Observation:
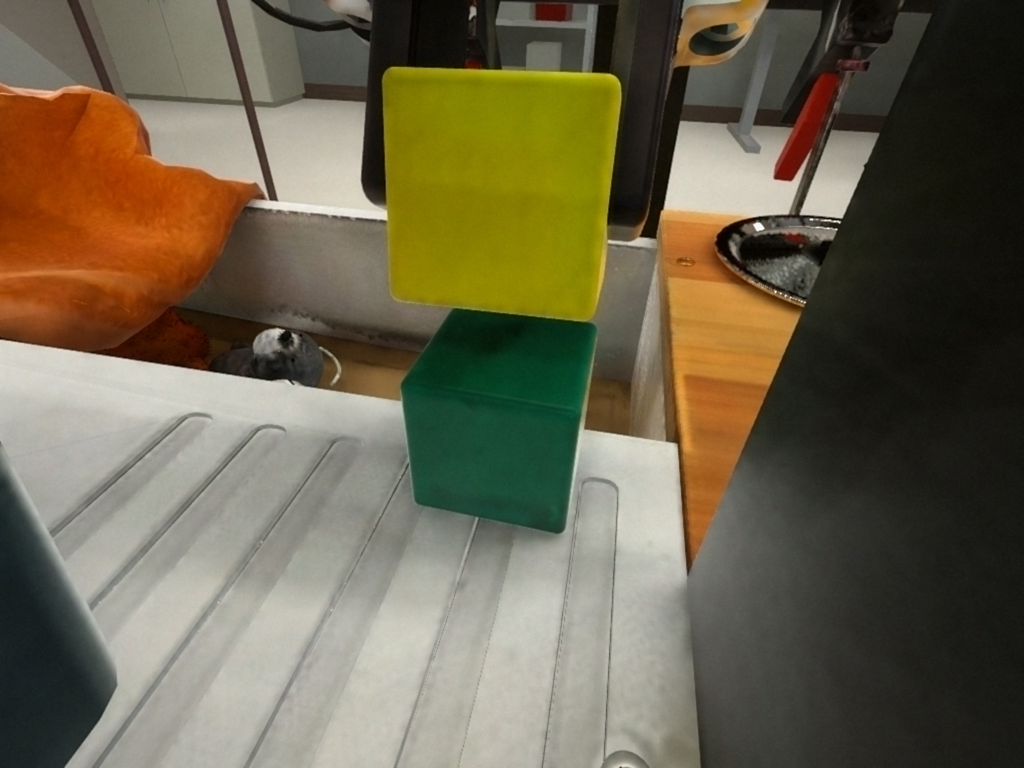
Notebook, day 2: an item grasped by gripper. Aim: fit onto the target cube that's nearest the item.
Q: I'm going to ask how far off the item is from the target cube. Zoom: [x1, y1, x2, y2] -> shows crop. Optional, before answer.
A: [250, 0, 830, 580]
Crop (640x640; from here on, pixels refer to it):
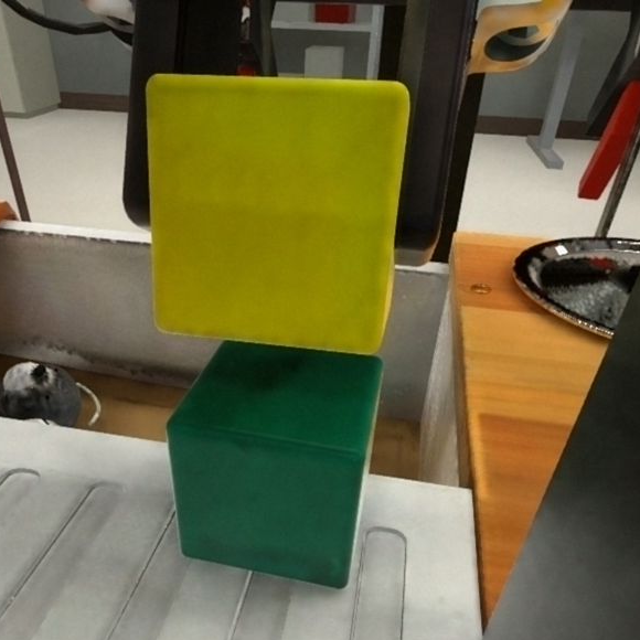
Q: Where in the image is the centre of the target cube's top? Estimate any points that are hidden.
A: [284, 384]
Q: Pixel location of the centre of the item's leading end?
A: [285, 322]
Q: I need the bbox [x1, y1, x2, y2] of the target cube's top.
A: [160, 330, 386, 457]
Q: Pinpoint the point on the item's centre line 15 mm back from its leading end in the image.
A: [291, 215]
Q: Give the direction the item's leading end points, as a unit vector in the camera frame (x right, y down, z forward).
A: [-0.06, 0.93, 0.37]
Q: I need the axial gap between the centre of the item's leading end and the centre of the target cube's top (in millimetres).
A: 10.8
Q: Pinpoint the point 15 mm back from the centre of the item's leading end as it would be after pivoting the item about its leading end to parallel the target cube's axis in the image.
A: [288, 220]
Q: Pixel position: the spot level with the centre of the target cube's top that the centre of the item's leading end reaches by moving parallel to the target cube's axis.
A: [284, 384]
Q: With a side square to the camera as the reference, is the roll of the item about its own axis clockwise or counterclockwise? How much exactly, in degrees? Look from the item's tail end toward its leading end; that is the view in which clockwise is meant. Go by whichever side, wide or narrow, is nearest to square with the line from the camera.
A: 11.3 degrees clockwise
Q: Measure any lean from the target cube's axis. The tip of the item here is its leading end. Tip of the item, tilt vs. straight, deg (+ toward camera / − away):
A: 15.0°
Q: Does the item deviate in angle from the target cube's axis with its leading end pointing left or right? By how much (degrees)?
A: 1.8 degrees left
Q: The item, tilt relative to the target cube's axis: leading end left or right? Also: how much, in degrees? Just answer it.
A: 1.8 degrees left
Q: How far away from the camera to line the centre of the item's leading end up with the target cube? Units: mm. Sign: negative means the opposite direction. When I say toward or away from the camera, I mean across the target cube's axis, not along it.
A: 0.0
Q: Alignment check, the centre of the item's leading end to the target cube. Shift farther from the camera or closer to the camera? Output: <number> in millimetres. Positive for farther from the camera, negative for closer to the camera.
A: 0.0
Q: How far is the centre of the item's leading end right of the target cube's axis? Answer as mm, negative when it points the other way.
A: -0.1
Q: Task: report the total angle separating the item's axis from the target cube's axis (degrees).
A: 15.1
